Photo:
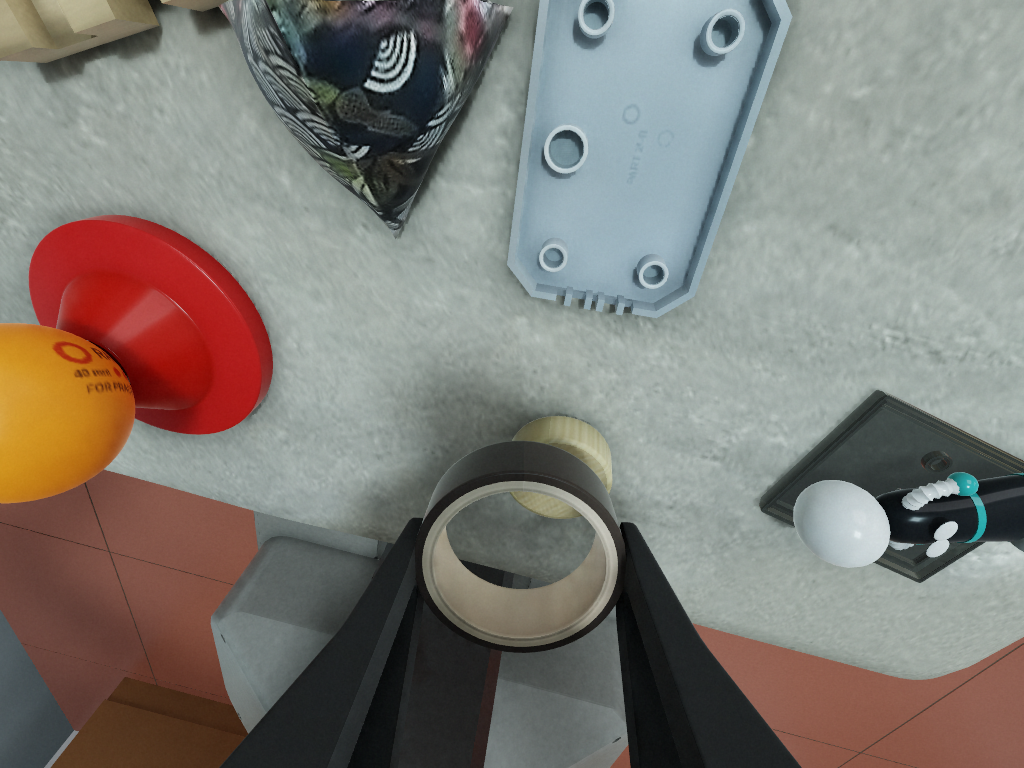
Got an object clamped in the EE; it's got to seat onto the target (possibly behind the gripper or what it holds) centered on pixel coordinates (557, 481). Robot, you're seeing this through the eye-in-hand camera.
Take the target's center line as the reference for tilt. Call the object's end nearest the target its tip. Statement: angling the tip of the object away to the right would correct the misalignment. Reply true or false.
true

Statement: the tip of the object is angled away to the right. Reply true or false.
false

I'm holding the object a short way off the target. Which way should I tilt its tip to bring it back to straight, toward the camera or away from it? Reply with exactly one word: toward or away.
toward

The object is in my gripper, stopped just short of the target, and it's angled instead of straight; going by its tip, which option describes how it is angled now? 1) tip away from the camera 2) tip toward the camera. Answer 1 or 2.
1

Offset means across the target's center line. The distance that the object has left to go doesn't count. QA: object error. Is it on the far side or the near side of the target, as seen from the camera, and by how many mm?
Near side, 1.9 mm

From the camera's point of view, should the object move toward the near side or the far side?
Toward the far side.

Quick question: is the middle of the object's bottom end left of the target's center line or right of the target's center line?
Left
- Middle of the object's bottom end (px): (520, 526)
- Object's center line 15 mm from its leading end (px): (519, 563)
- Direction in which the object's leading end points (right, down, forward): [0.03, -0.29, 0.96]

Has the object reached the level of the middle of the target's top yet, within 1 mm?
No
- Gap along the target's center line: 20.4 mm
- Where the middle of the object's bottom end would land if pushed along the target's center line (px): (529, 473)
